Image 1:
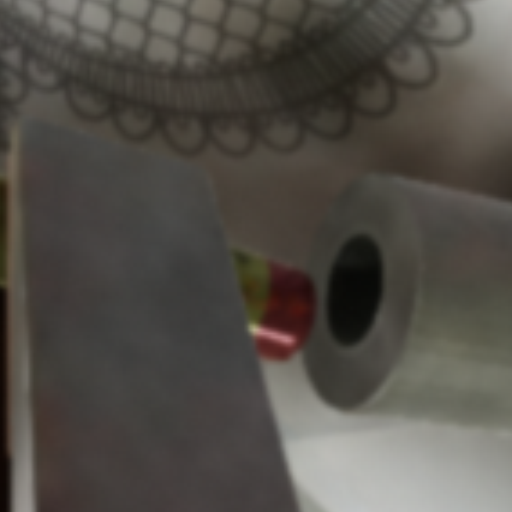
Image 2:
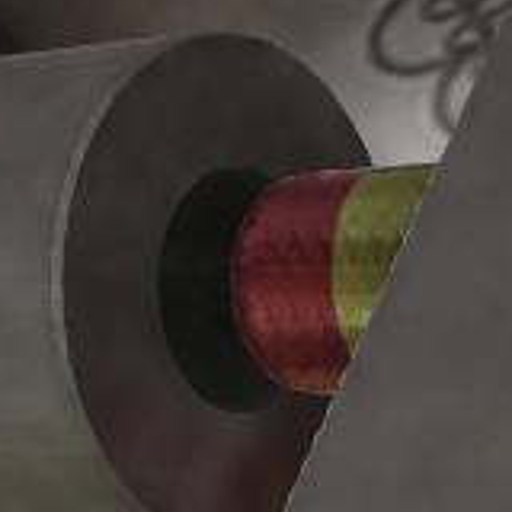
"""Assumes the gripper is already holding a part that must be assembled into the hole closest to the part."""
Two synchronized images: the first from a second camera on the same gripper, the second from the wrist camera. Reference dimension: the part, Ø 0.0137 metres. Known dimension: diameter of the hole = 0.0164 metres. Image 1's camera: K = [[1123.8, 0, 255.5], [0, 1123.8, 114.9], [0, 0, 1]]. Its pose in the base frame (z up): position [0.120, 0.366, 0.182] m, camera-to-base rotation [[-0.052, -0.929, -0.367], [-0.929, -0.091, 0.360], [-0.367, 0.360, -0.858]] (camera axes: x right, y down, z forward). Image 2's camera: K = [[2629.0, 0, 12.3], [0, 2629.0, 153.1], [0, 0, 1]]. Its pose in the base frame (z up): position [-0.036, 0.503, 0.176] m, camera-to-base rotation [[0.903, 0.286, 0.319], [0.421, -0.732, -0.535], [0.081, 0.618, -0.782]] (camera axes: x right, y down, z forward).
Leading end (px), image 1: (303, 319)
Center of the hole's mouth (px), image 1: (353, 289)
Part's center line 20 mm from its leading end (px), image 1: (176, 281)
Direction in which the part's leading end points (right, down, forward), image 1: [0.88, 0.32, 0.35]
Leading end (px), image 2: (267, 286)
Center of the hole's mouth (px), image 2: (241, 289)
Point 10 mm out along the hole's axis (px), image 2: (361, 285)
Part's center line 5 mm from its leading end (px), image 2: (334, 282)
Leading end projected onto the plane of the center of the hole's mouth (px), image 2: (186, 288)
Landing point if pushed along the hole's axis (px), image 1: (345, 326)

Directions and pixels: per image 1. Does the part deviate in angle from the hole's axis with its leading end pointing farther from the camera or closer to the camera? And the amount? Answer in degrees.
0.4 degrees closer

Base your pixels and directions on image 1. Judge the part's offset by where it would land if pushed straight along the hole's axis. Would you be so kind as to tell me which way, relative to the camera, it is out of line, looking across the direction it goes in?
Away from the camera

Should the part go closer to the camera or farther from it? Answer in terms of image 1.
Closer

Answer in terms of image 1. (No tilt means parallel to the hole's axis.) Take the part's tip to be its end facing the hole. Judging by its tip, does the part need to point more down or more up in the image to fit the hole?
up

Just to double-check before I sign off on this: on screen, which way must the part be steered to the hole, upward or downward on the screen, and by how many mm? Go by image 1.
Upward, 5.4 mm

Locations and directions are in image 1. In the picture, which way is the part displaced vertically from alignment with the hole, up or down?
Down
